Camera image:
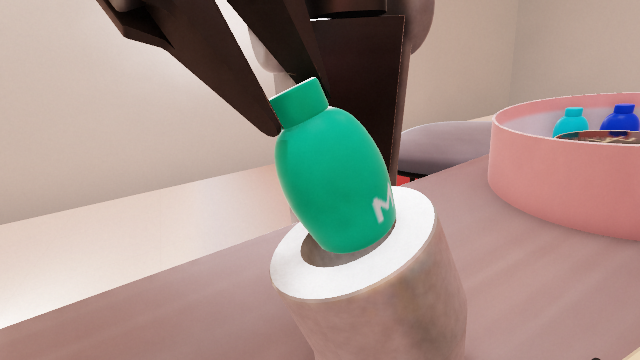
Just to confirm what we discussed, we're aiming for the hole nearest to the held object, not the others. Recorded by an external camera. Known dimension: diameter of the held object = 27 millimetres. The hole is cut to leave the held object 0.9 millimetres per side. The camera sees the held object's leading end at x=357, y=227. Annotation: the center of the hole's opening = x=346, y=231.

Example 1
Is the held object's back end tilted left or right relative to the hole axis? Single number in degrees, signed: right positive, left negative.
-0.6

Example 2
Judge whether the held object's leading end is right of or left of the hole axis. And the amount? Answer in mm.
Right, 3.2 mm

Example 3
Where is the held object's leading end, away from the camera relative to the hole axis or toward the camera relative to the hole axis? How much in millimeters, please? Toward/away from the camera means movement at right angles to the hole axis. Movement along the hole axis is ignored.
Toward, 1.0 mm

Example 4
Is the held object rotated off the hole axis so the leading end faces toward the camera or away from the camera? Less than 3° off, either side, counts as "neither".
neither
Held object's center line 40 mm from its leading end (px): x=292, y=92
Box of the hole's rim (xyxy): [300, 202, 396, 267]
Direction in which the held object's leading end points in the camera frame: [0.42, 0.85, 0.32]

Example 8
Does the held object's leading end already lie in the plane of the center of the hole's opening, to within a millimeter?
Yes
